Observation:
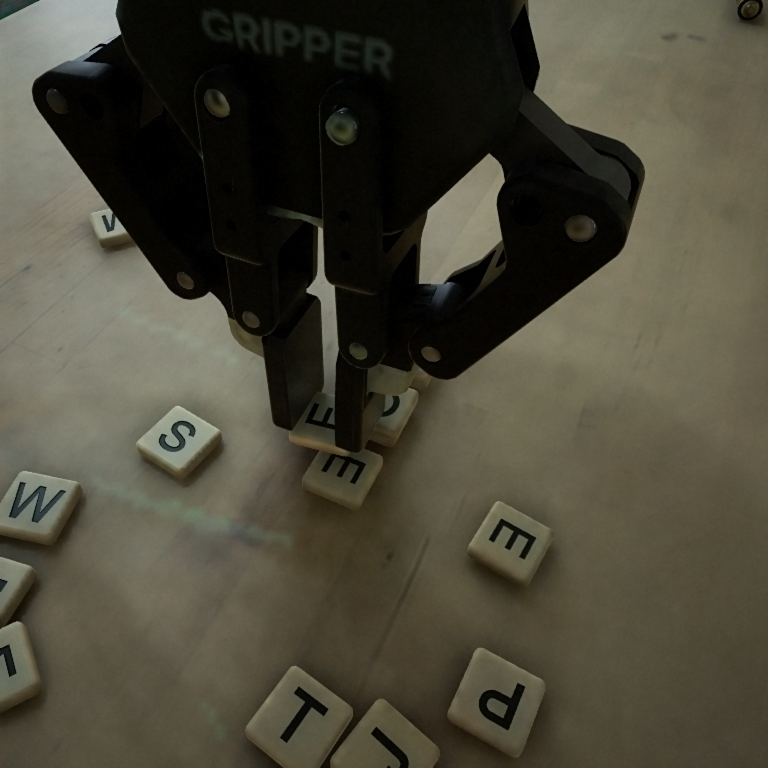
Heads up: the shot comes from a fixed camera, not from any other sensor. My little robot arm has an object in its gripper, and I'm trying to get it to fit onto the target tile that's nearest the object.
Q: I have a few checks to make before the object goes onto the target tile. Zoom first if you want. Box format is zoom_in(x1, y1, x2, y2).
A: zoom_in(210, 320, 400, 510)
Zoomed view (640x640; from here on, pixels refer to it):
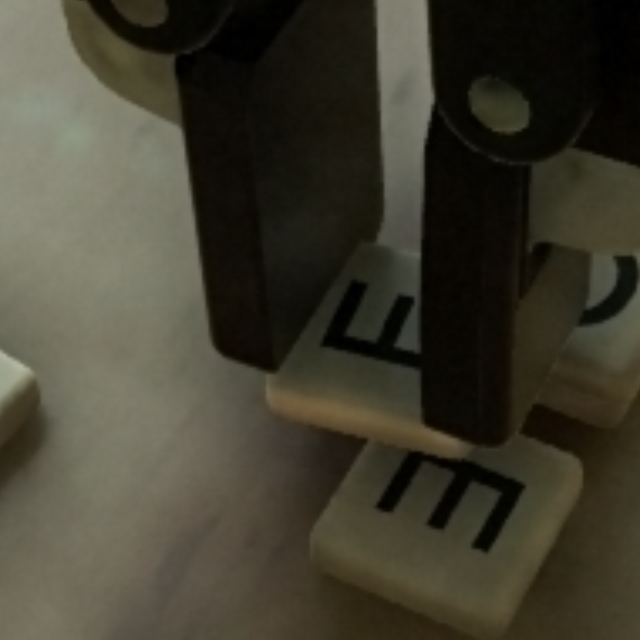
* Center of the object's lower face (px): x=399, y=358
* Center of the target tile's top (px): x=448, y=497
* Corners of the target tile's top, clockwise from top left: x=401, y=379, x=590, y=456, x=497, y=623, x=301, y=539
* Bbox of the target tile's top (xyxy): [301, 379, 590, 623]
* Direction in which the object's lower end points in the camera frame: [-0.02, 0.67, 0.74]
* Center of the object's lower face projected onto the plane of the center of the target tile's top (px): x=400, y=388
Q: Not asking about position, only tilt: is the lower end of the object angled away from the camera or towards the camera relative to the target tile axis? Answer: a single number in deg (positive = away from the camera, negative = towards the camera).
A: -3
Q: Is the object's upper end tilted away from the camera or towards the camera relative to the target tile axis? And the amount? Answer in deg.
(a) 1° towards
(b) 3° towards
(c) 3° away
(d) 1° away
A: c
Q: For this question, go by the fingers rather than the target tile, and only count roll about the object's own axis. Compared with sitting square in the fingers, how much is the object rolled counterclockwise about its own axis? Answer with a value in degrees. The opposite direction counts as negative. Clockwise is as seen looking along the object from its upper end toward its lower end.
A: 7
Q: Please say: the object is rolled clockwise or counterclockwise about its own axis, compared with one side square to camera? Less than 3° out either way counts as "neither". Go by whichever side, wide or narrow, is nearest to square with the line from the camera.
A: Clockwise
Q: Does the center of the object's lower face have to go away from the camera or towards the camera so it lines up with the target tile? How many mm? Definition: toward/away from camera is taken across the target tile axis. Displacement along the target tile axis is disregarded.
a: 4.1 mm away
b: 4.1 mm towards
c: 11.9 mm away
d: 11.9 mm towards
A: d
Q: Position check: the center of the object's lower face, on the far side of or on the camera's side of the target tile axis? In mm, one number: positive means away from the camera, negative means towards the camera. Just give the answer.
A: 11.9
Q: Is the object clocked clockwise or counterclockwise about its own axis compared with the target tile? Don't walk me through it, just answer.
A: Counterclockwise
